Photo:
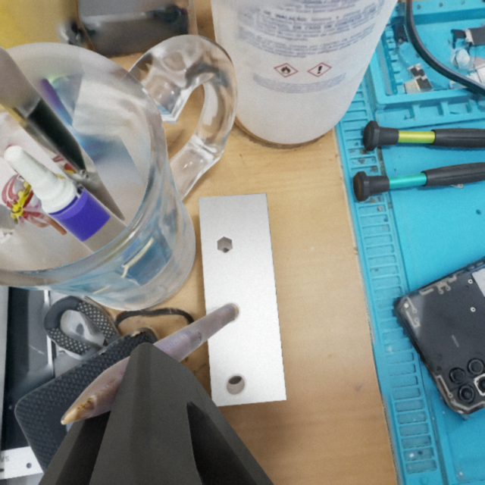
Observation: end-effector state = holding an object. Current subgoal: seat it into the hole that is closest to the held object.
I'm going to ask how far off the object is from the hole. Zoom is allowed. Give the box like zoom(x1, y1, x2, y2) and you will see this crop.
zoom(190, 270, 290, 370)
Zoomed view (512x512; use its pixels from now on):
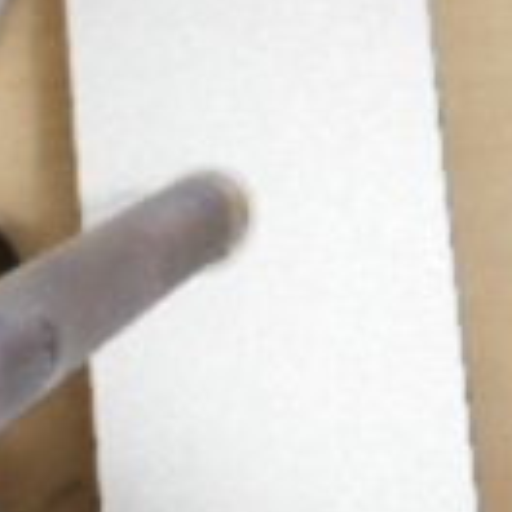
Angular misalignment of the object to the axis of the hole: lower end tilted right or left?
right
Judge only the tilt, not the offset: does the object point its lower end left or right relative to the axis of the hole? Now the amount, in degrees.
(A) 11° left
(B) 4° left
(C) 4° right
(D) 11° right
D
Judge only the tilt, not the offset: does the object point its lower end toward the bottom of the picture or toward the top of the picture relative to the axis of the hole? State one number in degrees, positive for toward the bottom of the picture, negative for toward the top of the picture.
-8
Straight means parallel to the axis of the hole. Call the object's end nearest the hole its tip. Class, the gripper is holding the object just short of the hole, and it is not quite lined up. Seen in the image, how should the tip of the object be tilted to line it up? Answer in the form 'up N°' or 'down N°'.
down 8°
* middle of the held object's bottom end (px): (206, 214)
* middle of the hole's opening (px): (204, 220)
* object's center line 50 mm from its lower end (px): (56, 314)
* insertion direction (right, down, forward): [-0.03, 0.19, 0.98]
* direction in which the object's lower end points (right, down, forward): [0.16, 0.04, 0.99]
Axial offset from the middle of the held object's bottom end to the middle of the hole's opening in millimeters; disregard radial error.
Hard to tell when looking along the axis: roughly 12 to 33 mm. A side view would help.
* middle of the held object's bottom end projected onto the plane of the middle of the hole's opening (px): (205, 218)
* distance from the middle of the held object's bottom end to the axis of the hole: 0.2 mm
